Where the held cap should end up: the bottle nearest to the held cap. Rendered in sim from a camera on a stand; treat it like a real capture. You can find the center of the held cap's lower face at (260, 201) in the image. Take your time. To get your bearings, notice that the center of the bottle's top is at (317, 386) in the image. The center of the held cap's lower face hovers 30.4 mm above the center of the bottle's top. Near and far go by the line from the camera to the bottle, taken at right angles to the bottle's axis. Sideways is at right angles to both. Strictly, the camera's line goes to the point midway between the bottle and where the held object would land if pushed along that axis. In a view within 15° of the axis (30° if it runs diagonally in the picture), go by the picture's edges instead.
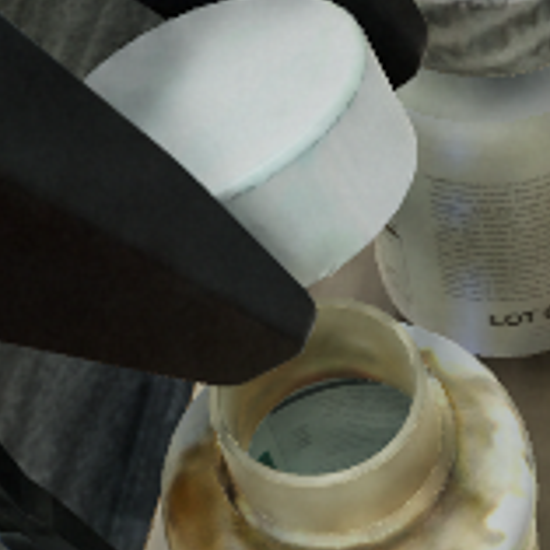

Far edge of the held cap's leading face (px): (240, 111)
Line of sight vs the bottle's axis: 31°
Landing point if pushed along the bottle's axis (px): (321, 385)
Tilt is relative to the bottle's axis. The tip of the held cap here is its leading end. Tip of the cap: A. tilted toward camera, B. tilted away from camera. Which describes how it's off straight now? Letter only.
A
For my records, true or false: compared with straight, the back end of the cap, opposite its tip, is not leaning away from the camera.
False
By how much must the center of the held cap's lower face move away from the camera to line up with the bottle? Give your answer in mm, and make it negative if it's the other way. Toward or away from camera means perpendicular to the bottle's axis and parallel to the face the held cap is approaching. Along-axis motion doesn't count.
0.0
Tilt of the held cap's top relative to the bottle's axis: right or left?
Left
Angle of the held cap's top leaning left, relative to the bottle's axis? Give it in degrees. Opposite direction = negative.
10
